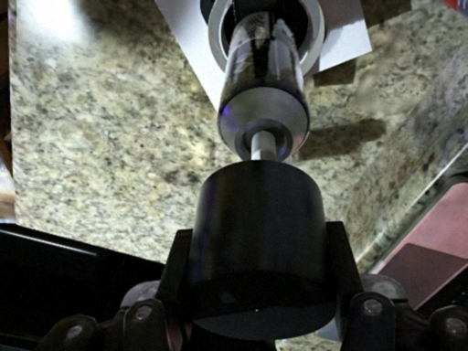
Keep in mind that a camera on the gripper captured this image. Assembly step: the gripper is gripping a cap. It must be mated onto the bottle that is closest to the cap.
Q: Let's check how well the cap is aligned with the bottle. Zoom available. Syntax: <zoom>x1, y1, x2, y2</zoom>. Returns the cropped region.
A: <zoom>160, 120, 380, 340</zoom>
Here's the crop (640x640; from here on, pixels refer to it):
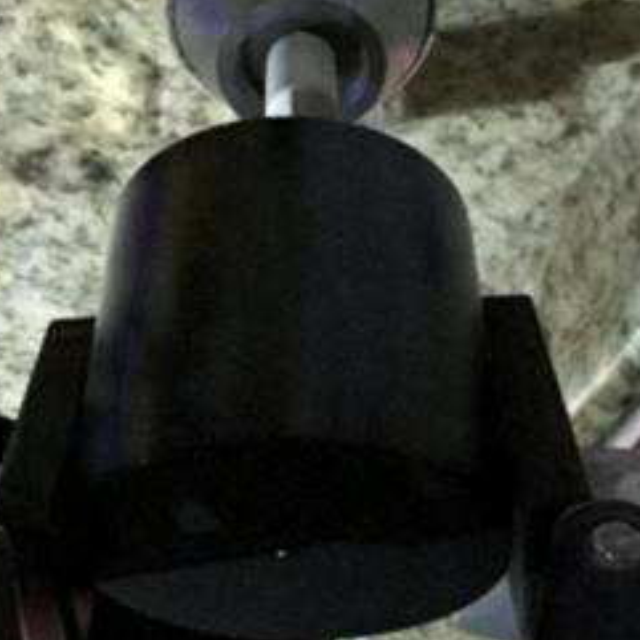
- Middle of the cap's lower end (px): (288, 245)
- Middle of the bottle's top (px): (301, 118)
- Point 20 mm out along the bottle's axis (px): (301, 196)
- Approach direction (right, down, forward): [0.06, -0.63, 0.78]
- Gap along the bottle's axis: 3.1 cm
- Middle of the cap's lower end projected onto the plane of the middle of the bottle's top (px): (289, 116)
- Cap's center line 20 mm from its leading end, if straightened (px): (287, 351)
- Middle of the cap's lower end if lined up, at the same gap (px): (301, 247)
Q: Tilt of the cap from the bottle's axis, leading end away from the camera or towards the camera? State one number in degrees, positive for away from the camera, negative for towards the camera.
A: -7
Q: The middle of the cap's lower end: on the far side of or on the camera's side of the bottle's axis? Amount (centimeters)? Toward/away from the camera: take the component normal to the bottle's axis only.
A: 0.0 cm
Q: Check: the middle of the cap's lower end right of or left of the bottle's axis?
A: Left
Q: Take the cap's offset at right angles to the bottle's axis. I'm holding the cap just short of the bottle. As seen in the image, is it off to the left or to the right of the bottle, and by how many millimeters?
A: To the left, 2 mm
